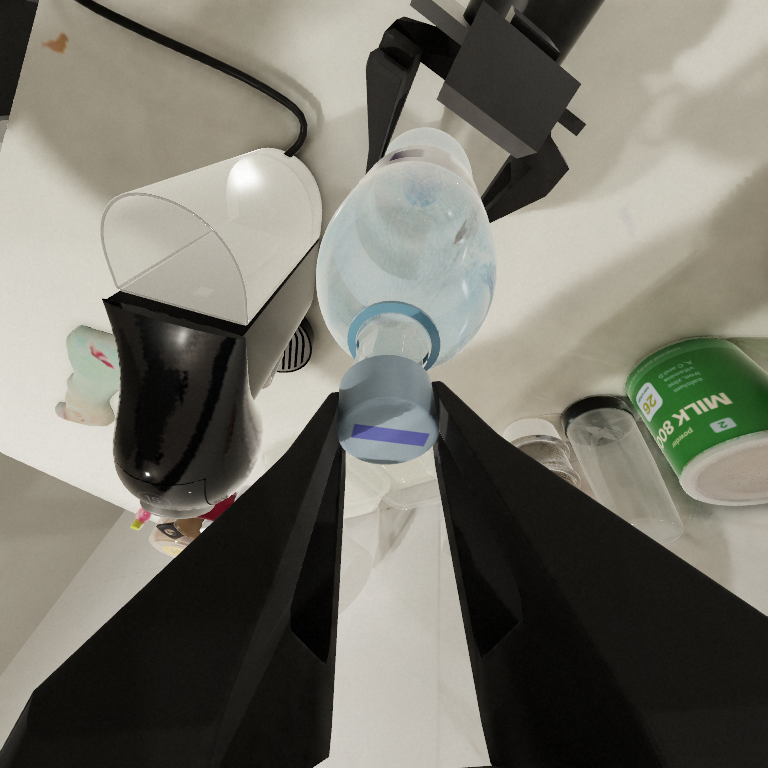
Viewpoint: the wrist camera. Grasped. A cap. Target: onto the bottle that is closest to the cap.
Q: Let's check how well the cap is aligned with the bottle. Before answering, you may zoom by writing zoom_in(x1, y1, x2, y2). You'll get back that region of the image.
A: zoom_in(300, 340, 450, 490)
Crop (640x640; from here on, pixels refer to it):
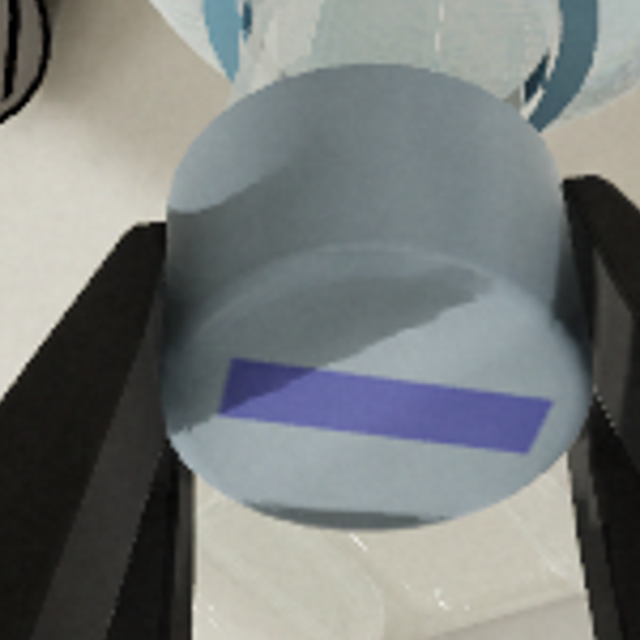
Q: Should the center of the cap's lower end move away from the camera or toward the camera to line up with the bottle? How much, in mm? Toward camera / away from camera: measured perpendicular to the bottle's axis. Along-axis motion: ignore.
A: Toward, 1.9 mm
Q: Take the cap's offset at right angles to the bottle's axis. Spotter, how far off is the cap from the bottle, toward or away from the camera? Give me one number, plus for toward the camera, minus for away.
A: -1.9 mm
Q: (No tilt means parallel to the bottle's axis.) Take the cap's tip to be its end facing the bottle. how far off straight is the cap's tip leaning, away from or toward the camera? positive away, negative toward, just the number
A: +2°
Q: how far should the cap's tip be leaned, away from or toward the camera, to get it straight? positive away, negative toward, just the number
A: -2°
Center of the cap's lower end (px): (366, 223)
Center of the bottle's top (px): (370, 173)
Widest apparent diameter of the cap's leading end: 398 px
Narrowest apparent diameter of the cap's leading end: 291 px
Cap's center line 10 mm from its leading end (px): (372, 326)
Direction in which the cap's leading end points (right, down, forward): [-0.04, -0.66, 0.75]
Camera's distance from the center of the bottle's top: 10.0 cm
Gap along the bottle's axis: 3.3 mm
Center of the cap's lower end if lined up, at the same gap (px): (364, 203)
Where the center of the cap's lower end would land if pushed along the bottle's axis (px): (371, 193)
